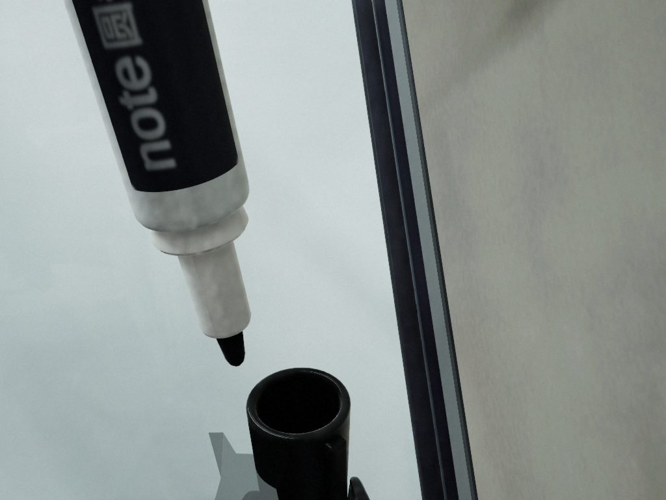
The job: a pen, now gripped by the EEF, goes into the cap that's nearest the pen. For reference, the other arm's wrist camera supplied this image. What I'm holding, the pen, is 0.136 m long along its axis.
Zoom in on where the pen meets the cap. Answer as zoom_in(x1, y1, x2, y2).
zoom_in(60, 140, 410, 490)
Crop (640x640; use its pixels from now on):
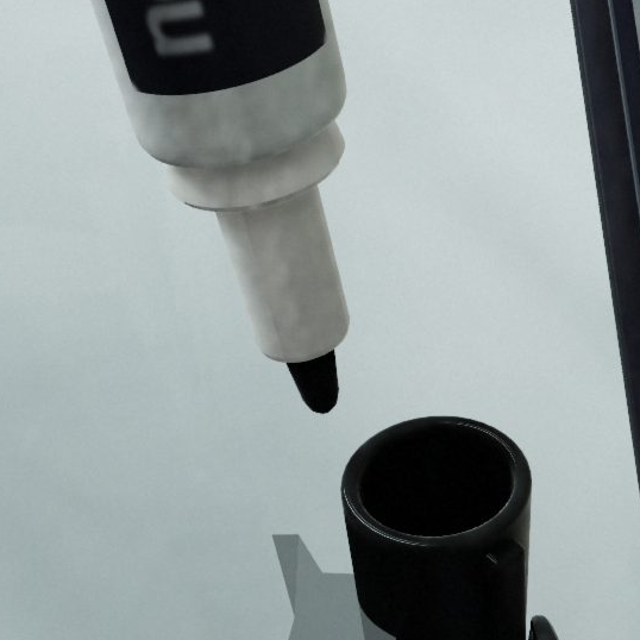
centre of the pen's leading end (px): (325, 410)
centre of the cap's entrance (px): (436, 476)
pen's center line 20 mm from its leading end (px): (266, 196)
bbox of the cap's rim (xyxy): [357, 424, 514, 533]
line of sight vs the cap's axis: 47 degrees

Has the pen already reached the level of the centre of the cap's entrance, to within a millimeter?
yes
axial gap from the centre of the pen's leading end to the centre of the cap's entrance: 0.1 mm
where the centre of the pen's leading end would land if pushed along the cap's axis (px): (325, 411)
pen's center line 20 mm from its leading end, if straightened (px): (302, 195)
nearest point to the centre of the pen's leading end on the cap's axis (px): (436, 475)

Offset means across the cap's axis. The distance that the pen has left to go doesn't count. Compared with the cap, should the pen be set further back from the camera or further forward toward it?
Further forward

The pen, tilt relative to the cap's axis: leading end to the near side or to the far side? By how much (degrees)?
2 degrees to the near side
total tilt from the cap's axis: 8 degrees
